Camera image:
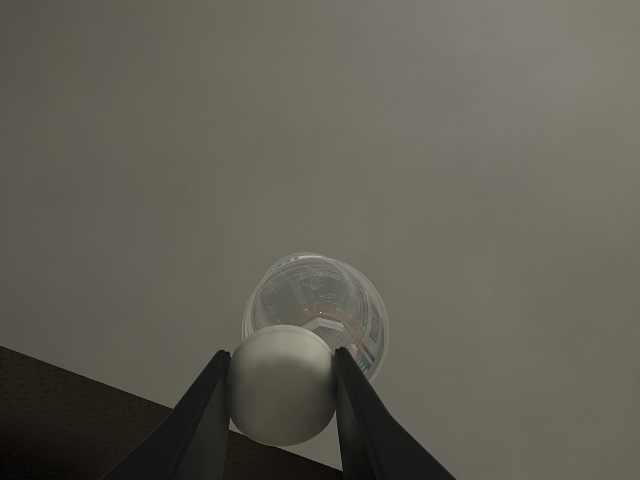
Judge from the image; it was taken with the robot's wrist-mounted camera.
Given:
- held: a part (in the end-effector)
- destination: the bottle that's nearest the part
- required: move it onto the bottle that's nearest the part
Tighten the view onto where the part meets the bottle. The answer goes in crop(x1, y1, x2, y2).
crop(170, 220, 430, 480)
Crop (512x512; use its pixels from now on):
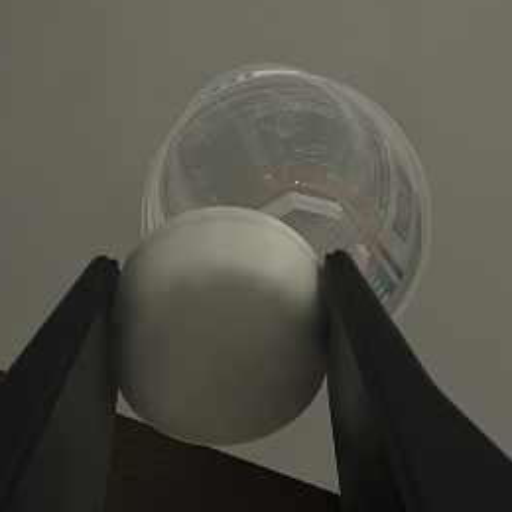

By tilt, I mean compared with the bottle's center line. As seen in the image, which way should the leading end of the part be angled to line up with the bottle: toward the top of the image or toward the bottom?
bottom

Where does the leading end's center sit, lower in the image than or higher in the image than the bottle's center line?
higher

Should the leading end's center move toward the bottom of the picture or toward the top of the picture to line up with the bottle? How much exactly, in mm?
4.0 mm down
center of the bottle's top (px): [303, 266]
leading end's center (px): [222, 303]
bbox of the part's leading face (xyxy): [114, 206, 328, 394]
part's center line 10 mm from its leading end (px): [221, 347]
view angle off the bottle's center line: 13 degrees
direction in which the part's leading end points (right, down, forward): [-0.06, -0.28, 0.96]

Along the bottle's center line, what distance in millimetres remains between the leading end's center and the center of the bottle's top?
Can't tell exactly when looking along the axis: about 25 to 44 mm. A side view would help.
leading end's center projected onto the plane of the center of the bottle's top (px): [223, 244]
